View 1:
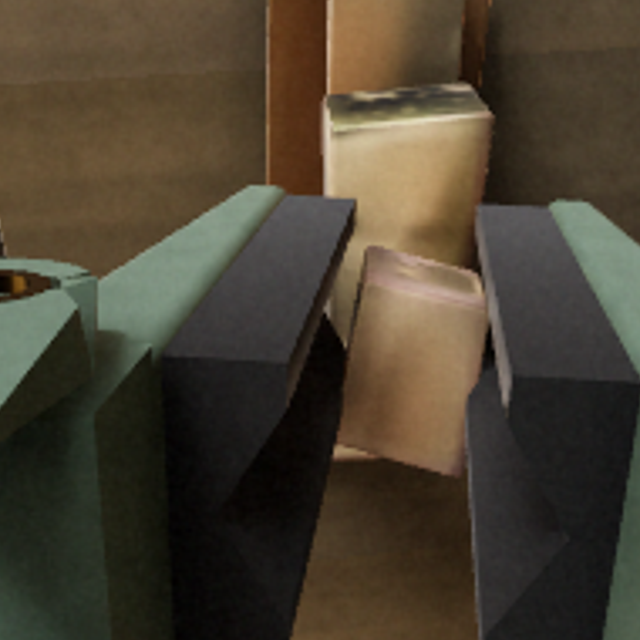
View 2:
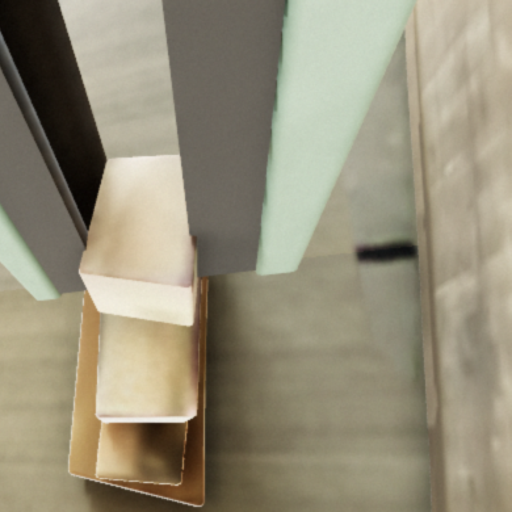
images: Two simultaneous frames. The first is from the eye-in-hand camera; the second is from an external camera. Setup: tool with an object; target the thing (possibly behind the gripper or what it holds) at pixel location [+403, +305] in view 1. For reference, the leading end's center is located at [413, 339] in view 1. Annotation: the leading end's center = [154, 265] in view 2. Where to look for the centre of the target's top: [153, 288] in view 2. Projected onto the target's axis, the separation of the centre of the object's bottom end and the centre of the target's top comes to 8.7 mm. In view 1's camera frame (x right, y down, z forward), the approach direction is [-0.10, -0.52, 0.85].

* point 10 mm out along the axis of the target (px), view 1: [415, 345]
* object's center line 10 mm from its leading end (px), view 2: [143, 225]
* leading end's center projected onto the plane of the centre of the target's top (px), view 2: [152, 287]
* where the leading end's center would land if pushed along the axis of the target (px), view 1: [403, 305]
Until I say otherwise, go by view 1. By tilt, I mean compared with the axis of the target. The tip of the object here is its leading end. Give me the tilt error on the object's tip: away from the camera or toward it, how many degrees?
Away from the camera, 10°
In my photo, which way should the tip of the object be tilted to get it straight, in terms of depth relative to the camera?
Toward the camera
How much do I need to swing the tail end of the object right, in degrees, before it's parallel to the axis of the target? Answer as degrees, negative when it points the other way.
+7
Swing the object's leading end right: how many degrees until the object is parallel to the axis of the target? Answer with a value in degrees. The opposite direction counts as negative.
-7
